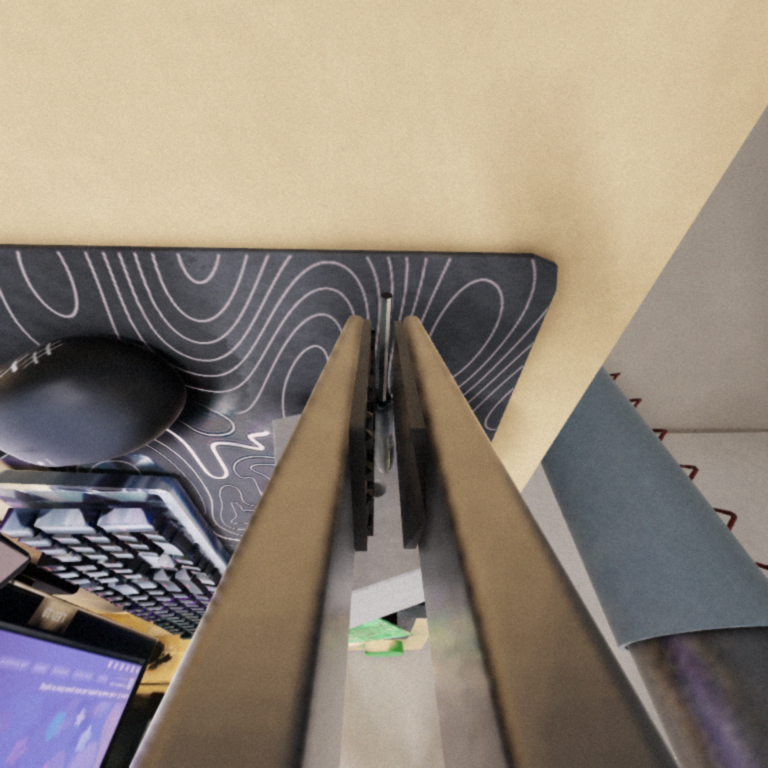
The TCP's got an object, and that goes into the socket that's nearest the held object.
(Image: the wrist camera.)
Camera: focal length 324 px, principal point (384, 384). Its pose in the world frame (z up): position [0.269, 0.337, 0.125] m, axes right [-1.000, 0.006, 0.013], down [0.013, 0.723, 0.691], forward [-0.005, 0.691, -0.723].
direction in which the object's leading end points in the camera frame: [0.00, 0.61, 0.79]
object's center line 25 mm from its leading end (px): (384, 435)
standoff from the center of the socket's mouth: 9.7 mm
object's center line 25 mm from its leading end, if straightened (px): (384, 425)

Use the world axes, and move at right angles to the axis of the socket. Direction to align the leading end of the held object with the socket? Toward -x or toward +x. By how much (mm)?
+x, 3.2 mm

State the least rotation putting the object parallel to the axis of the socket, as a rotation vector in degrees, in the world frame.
[9, 0, 0]
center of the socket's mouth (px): (376, 487)

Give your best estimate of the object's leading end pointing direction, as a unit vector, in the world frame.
[0.00, 0.99, -0.15]
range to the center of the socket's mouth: 13.3 cm

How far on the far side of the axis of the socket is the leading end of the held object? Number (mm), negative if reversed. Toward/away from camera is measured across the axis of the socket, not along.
3.0

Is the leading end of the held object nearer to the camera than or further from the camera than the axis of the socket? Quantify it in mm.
further, 3.0 mm

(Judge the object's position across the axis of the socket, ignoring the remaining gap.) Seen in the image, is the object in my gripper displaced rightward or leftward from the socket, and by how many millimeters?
Rightward, 3.3 mm

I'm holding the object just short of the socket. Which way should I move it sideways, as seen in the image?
Left.
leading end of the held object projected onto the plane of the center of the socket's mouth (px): (384, 480)

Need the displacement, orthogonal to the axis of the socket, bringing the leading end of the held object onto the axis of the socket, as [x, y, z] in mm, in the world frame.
[3.2, 0.0, 3.1]

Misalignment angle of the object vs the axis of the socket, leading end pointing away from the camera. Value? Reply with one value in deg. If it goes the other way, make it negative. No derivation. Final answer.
9
